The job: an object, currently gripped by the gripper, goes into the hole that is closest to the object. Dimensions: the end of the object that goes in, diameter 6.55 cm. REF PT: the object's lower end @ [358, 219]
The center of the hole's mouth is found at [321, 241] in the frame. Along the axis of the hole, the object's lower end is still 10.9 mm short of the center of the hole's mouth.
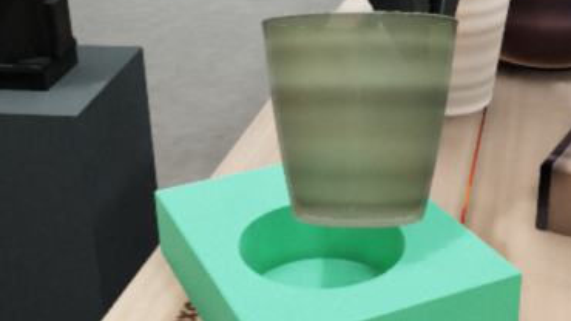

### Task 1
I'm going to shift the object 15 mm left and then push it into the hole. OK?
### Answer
Not yet. Swing the object's rear end 23 degrees to the near side, pivoting on its lower end. Then make that move, and slide it straight in.
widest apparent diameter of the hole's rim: 167 px
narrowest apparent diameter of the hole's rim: 87 px
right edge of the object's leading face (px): [422, 220]
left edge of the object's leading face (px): [293, 219]
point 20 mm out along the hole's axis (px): [320, 199]
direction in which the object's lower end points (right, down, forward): [0.00, 1.00, 0.02]
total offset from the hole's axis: 15 mm
